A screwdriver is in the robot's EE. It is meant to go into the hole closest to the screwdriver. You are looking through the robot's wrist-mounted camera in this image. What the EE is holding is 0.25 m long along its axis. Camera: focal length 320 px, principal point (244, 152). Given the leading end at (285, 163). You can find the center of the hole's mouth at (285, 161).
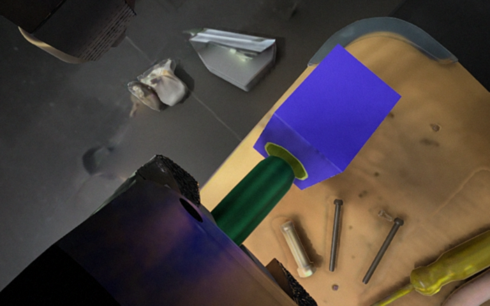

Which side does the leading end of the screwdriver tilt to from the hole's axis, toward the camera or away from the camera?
toward
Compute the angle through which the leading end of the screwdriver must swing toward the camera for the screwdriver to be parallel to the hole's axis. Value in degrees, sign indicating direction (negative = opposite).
-6
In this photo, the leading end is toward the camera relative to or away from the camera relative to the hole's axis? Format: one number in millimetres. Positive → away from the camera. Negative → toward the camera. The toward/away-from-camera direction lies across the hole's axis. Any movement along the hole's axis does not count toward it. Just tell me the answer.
-1.6
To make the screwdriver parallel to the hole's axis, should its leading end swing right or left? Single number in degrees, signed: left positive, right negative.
2
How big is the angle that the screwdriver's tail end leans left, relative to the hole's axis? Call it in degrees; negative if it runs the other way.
2
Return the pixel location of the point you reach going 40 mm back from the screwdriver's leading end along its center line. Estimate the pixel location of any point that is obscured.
(236, 216)
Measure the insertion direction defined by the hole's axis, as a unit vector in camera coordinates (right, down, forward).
[0.65, -0.71, 0.28]
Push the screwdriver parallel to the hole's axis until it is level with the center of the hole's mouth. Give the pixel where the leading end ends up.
(287, 161)
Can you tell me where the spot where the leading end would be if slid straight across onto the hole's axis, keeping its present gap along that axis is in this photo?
(284, 163)
